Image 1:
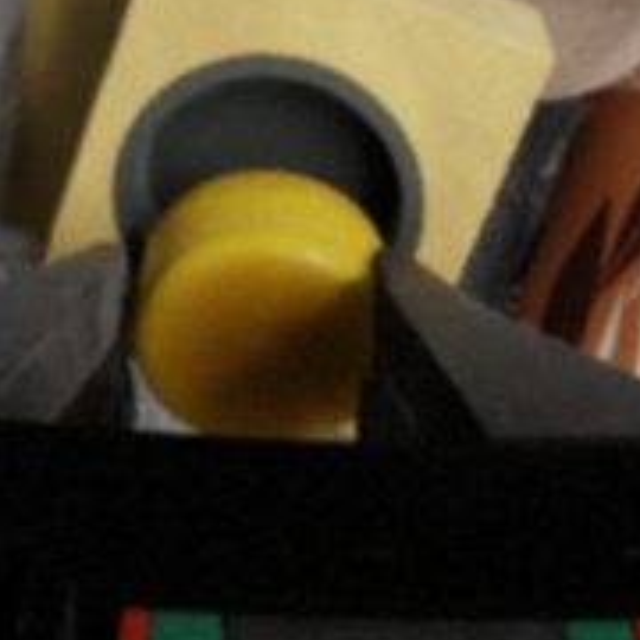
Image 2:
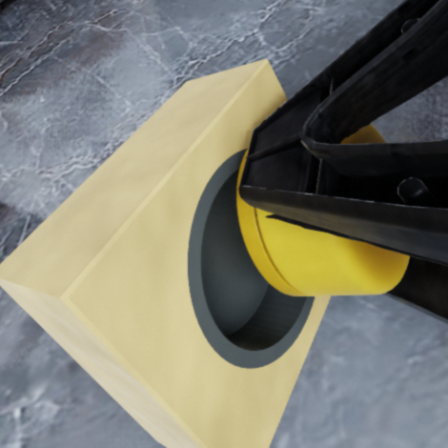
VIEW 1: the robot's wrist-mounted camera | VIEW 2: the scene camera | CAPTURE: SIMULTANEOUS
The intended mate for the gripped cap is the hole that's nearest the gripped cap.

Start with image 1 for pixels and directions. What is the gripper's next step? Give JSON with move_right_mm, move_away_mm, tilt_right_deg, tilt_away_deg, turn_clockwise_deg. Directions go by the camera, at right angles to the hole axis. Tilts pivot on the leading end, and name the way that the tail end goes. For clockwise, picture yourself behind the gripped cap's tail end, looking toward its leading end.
{"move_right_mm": -1.9, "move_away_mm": -8.3, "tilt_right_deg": -6, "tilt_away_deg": -6, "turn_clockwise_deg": 0}

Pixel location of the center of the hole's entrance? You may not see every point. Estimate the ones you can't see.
(266, 205)

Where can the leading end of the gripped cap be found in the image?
(265, 278)

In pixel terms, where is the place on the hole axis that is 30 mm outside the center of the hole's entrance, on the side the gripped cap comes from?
(239, 312)

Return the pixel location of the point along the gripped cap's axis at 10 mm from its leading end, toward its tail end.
(263, 322)

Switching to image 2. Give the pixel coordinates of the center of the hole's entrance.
(265, 252)

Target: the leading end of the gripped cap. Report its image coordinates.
(290, 210)

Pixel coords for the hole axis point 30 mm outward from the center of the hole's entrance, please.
(444, 271)

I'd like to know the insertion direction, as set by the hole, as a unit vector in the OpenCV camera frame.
[-0.70, 0.10, 0.70]

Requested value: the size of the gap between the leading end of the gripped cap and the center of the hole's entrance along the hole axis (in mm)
3.1

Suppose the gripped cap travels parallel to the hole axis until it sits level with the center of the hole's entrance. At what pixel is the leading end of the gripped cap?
(276, 210)

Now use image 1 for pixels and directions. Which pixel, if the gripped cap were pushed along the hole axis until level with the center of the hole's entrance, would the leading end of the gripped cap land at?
(267, 267)
